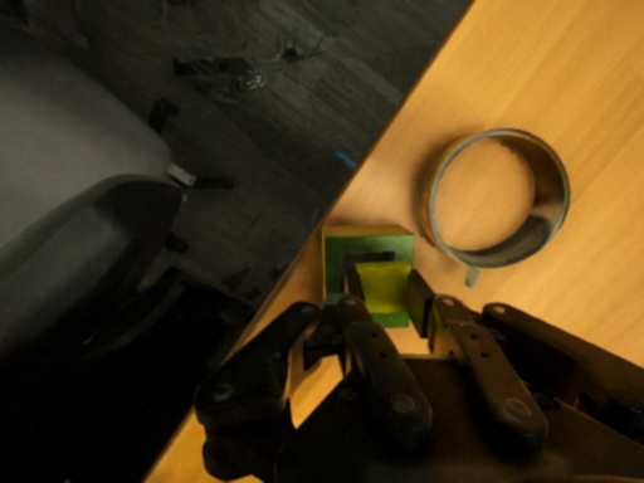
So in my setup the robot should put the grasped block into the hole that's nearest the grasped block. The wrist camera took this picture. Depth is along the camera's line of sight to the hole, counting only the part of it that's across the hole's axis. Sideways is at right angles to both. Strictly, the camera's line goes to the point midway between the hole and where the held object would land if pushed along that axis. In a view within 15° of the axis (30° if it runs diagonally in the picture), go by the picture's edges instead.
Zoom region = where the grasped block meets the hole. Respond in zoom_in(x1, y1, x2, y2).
zoom_in(310, 210, 450, 350)
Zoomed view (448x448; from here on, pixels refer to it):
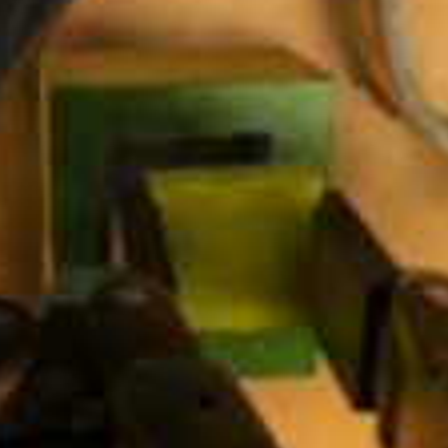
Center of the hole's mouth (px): [182, 209]
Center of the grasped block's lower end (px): [216, 232]
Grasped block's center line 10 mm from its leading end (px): [226, 249]
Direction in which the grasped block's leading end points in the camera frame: [0.02, -0.16, 0.99]
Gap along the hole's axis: 4.4 mm
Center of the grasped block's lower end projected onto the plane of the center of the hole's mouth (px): [211, 223]
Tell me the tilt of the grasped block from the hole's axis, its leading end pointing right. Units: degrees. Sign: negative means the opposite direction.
0
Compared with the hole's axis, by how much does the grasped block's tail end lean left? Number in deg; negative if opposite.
0
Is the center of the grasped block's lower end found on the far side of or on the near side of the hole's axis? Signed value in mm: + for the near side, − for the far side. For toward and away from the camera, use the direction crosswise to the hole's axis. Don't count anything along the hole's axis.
-5.4
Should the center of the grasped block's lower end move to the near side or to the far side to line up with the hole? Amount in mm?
5.4 mm to the near side
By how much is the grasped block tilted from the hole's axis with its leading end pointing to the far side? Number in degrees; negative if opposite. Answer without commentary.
5
